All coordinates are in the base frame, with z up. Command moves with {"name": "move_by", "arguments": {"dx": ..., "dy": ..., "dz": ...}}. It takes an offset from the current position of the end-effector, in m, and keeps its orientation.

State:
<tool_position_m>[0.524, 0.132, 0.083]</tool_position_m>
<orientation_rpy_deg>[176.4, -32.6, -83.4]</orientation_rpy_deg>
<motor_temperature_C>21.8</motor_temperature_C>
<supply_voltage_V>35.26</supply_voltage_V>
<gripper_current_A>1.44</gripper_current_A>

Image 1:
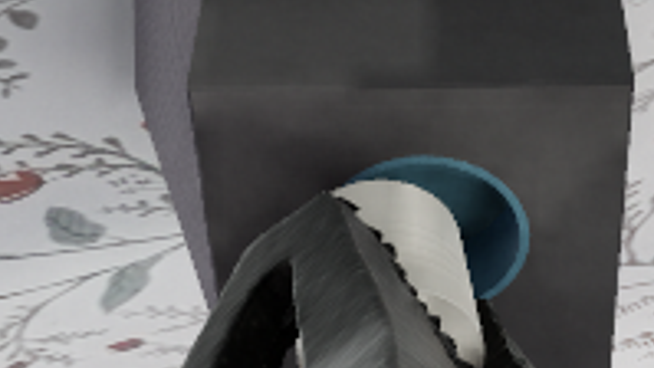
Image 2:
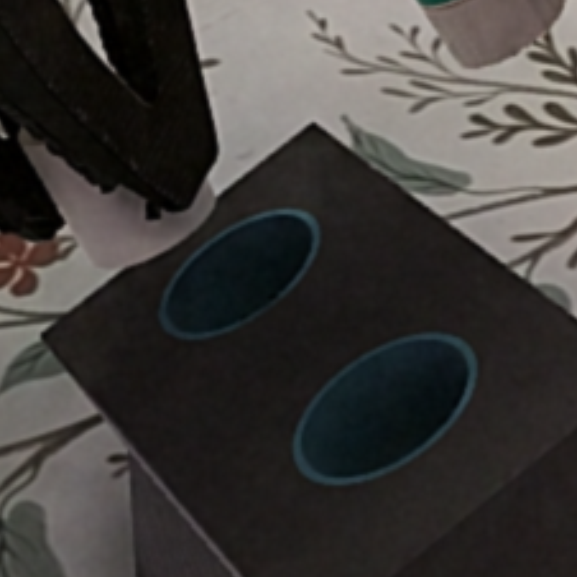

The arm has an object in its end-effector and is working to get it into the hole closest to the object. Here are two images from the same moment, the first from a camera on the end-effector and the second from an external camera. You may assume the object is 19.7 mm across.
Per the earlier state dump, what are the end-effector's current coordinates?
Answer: [0.524, 0.132, 0.083]
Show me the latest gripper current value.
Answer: 1.44 A
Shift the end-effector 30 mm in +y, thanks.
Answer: {"name": "move_by", "arguments": {"dx": 0.000, "dy": 0.030, "dz": 0.000}}
